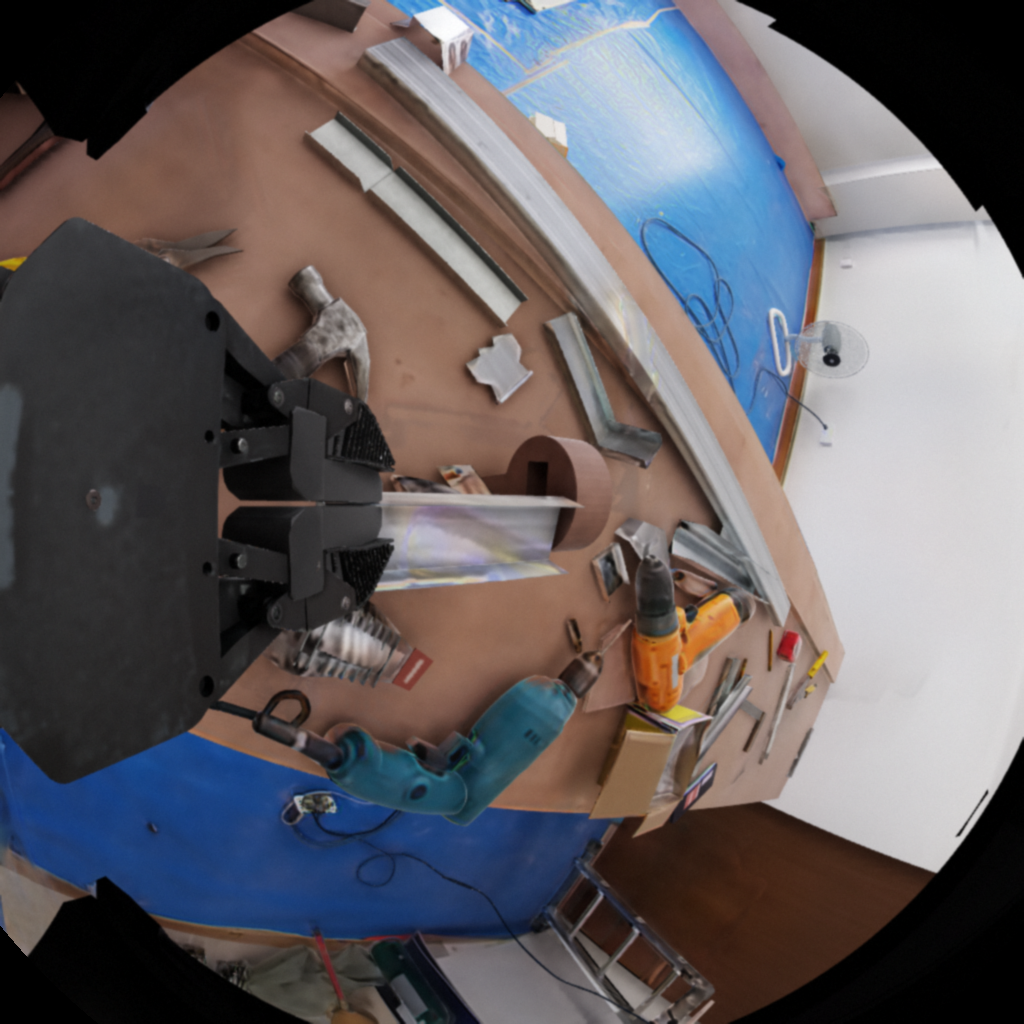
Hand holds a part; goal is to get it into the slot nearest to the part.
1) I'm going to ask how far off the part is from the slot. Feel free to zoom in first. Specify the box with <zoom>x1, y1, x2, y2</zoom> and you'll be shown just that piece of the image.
<zoom>320, 370, 700, 750</zoom>
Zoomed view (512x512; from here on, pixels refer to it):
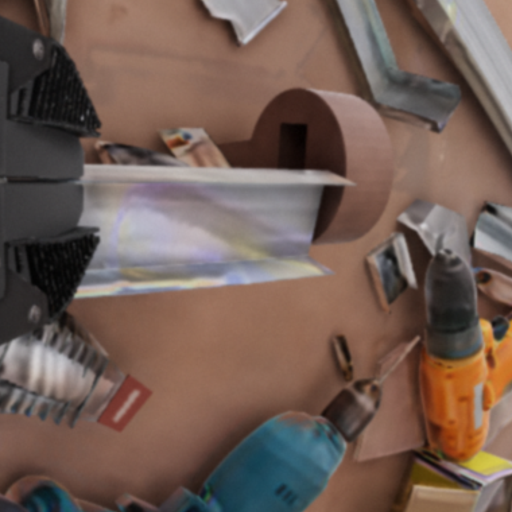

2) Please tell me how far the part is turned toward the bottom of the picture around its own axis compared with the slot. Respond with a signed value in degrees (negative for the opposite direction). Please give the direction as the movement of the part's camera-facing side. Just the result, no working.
+12

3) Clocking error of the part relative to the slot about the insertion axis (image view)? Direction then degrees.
CW 12 deg

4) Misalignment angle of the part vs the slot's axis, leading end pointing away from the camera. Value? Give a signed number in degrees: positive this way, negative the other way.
0

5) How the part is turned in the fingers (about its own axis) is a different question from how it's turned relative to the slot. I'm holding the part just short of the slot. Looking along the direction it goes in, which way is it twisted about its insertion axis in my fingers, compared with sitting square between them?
Clockwise

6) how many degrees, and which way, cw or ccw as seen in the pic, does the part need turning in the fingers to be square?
18° ccw

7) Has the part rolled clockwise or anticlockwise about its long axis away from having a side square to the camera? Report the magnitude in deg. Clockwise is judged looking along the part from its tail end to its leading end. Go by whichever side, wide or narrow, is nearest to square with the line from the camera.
clockwise, 22°

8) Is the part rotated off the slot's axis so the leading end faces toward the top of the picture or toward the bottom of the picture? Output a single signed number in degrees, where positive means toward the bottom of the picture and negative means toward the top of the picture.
0

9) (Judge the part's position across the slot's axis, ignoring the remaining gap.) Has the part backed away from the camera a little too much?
No

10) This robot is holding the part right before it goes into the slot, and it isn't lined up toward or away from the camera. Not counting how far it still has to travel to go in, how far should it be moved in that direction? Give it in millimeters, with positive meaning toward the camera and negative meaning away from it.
-31.5 mm
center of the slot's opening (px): (290, 167)
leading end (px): (330, 221)
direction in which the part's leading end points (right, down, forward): [0.81, 0.00, 0.58]
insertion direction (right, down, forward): [0.82, 0.00, 0.58]
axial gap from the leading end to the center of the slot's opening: 0.0018 m
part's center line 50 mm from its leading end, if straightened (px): (239, 225)
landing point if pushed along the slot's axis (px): (333, 221)
